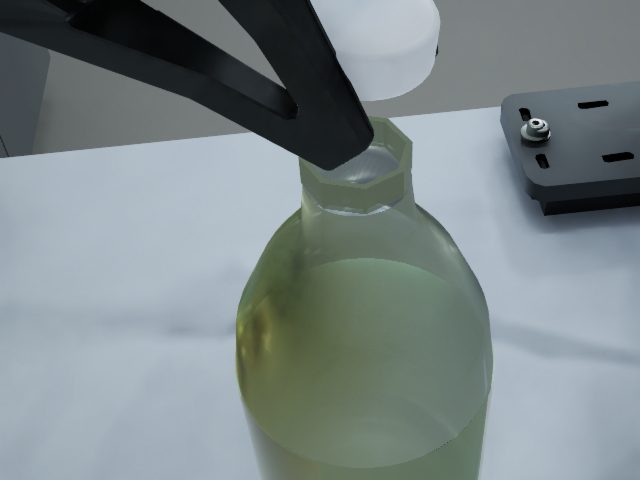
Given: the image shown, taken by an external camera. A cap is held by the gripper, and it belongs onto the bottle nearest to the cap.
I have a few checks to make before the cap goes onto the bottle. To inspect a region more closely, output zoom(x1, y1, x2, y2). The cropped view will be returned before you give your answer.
zoom(210, 0, 480, 270)
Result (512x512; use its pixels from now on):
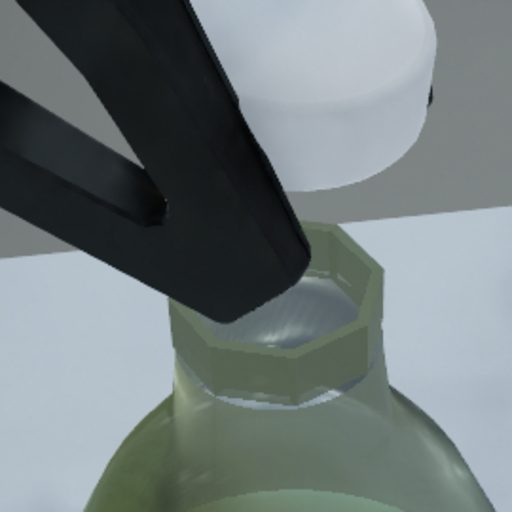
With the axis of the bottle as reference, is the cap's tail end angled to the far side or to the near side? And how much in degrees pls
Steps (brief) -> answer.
If it were straight, the cap would be seen about 54° from end-on
It's seen about 52° from end-on
Its tail end leans 54 - 52 = 2° to the near side, so its bottom points to the far side
So: Near side, 2°
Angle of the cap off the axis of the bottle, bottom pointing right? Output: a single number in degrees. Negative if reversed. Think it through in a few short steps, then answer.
Bottom at [286, 106]
10 mm back along its center line: [293, 32]
If it were straight, that would be at [284, 30]
The difference has a component of 8.7 px right
At about 9.15 px/mm, that's 8.7 / 9.15 = 1.0 mm
Its tail end leans asin(1.0 / 10) = 6° that way, so its bottom points left
So: -6
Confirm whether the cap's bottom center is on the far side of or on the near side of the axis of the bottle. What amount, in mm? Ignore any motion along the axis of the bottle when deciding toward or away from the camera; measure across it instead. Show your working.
Bottom at [286, 106], bottle at [276, 283]
Gap along the axis ≈ 20.2 mm
Pushed straight on, it lands at [291, 243]
Its miss has a component of 39.9 px to the far side
Scale that way ≈ 5.43 px/mm
Offset = 39.9 / 5.43 = 7.3 mm
So: Far side, 7.3 mm
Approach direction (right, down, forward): [0.06, 0.68, 0.73]
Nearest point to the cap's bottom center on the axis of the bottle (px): [270, 146]
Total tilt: 6°
